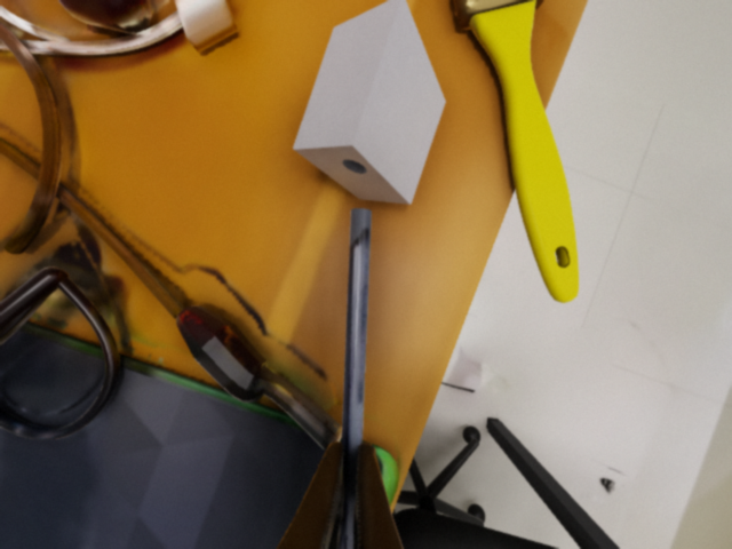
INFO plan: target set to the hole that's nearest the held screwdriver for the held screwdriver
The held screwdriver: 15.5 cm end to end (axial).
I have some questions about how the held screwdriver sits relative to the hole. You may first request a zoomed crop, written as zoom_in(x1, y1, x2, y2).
zoom_in(260, 120, 450, 310)
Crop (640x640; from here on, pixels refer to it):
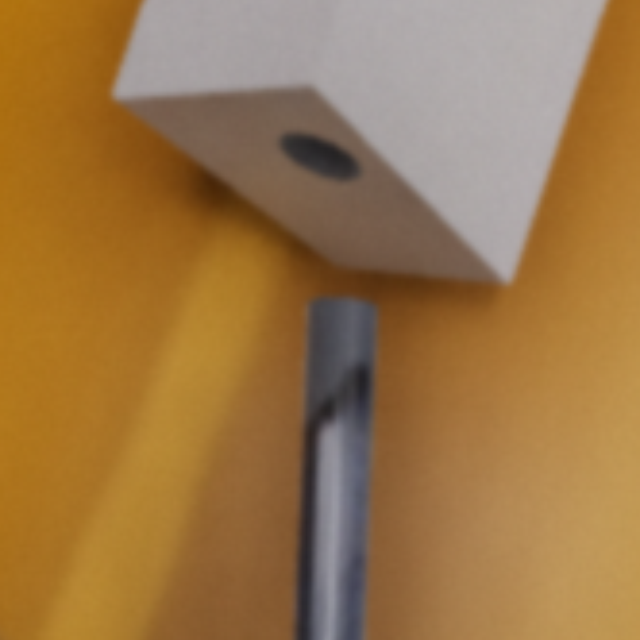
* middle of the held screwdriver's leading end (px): x=342, y=306
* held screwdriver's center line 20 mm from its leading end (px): x=334, y=508
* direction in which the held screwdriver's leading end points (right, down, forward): [0.04, -1.00, -0.02]
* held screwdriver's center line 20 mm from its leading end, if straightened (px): x=277, y=498
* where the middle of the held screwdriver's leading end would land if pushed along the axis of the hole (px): x=384, y=180
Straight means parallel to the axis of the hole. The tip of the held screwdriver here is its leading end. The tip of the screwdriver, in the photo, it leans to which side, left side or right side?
left
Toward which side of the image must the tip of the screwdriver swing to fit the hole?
Right
